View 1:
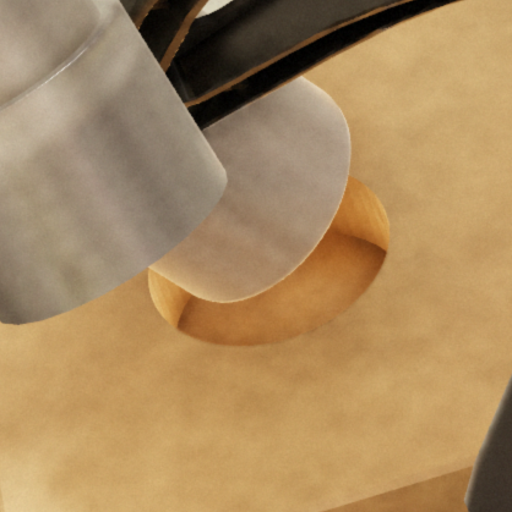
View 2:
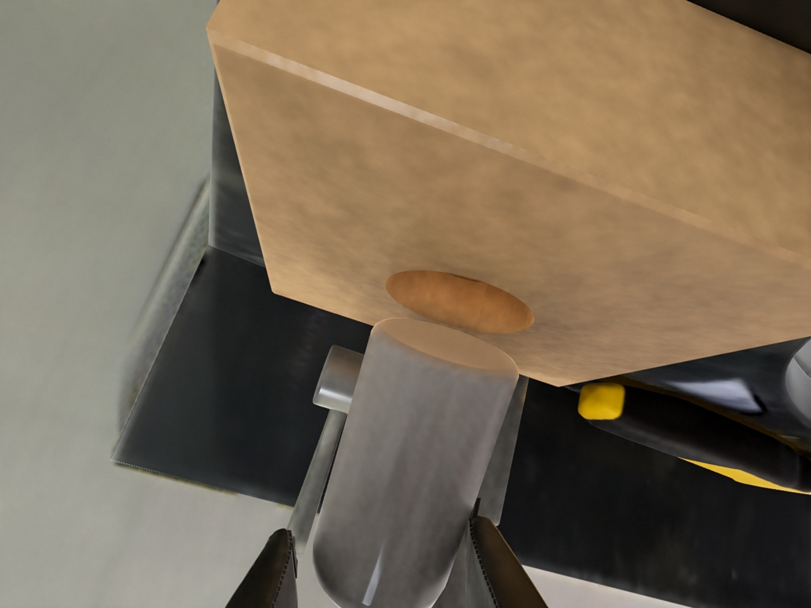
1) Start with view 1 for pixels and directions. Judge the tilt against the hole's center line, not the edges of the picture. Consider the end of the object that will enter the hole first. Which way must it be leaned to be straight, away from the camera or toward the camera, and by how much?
Toward the camera, 2°
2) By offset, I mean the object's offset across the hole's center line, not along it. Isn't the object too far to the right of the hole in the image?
Yes
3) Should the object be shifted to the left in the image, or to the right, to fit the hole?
It should be shifted to the left.
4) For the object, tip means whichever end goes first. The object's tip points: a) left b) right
b
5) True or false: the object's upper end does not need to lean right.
false
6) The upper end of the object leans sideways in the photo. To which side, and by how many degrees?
Left, 29°
